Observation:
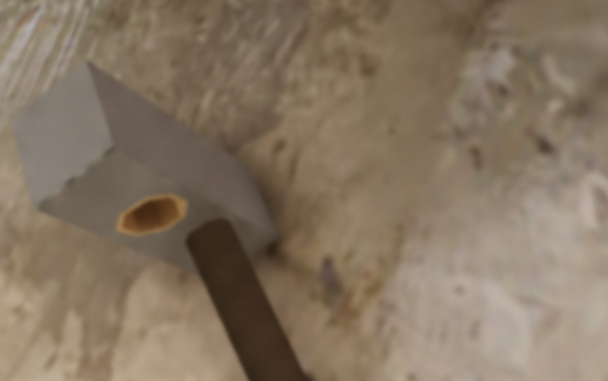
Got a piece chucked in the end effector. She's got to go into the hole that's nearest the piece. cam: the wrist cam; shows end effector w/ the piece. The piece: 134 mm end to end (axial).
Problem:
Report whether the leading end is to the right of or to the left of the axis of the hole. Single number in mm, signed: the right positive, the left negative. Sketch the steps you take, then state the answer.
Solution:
Leading end at (207, 230), hole at (152, 216)
Gap along the axis ≈ 9.1 mm
Pushed straight in, it lands at (196, 200)
Its miss has a component of 46.5 px to the right
Scale that way ≈ 4.14 px/mm
Offset = 46.5 / 4.14 = 11.2 mm
Answer: +11.2
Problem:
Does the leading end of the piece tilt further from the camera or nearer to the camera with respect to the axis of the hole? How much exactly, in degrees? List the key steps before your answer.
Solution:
If it were straight, the piece would be seen about 59° from end-on
It's seen about 67° from end-on
Its tail end leans 67 - 59 = 8° further from the camera, so its leading end points nearer to the camera
Answer: 8 deg nearer
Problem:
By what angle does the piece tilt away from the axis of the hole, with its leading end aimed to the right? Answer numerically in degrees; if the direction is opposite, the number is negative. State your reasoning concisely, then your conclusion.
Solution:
Leading end at (207, 230)
30 mm back along its center line: (259, 341)
If it were straight, that would be at (248, 339)
The difference has a component of 11.1 px to the right
At about 4.48 px/mm, that's 11.1 / 4.48 = 2.5 mm
Its tail end leans asin(2.5 / 30) = 5° that way, so its leading end points to the left
Answer: -5
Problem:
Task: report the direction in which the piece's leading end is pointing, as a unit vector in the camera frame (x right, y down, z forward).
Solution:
[-0.43, -0.85, 0.31]
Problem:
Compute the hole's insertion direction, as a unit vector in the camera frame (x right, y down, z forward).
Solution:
[-0.35, -0.82, 0.45]
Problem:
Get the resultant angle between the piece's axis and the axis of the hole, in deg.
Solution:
9
